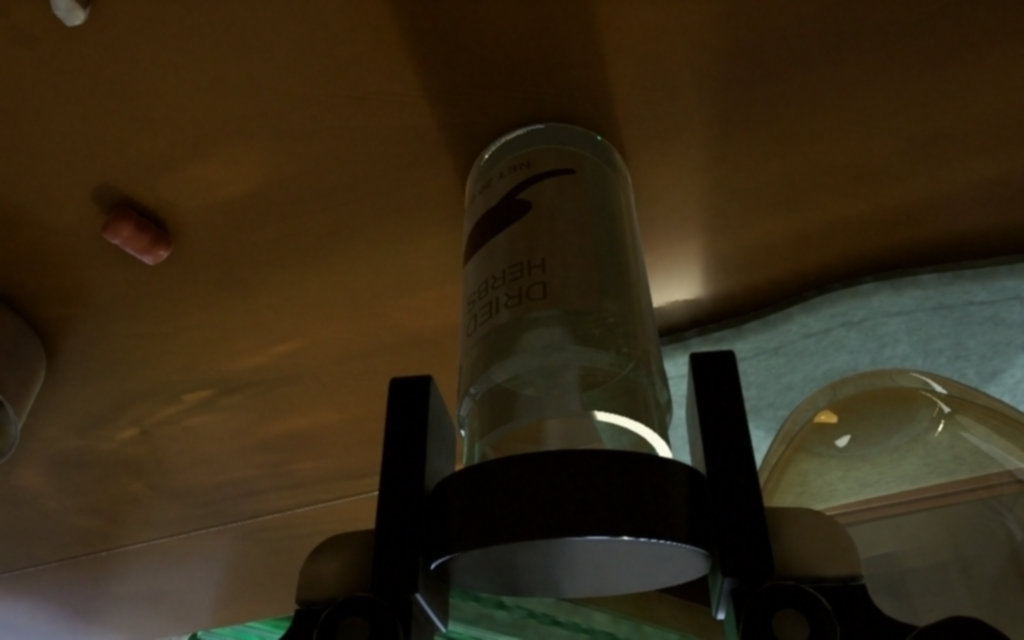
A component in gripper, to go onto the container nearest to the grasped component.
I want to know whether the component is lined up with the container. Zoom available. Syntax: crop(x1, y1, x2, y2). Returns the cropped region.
crop(320, 150, 790, 620)
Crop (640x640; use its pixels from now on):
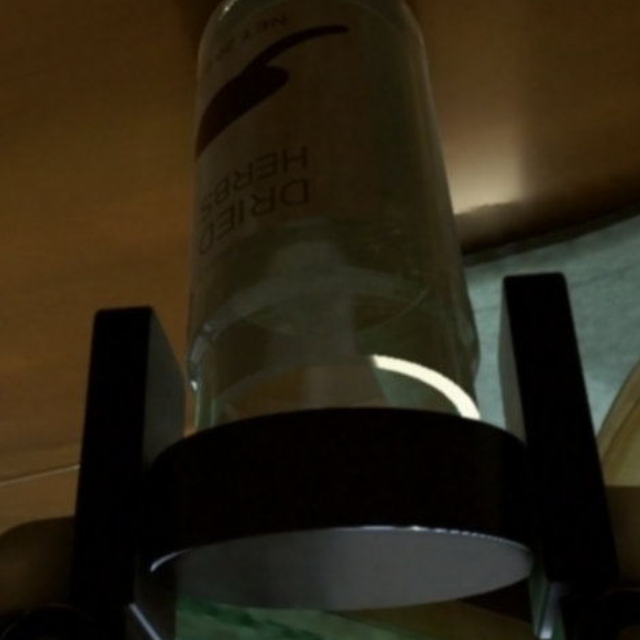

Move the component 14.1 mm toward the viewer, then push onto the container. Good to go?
No. That move goes the wrong way. Swing the component's back end 16° toward the viewer, pivoting on its leading end. Move the component 14.1 mm away from the viewer. Then slide it straight on.

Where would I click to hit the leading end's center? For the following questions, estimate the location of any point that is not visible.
(338, 470)

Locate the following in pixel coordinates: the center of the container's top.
(337, 442)

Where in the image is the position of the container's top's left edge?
(194, 451)

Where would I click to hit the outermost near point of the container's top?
(331, 354)

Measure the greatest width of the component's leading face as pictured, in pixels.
378

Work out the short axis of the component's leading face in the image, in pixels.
112

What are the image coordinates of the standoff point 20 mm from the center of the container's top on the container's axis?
(347, 581)

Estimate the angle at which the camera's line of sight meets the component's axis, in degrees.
73

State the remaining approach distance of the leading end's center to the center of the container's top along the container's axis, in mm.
13.1 mm

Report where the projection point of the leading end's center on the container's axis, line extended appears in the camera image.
(343, 530)

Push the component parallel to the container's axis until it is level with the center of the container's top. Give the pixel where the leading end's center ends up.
(332, 379)
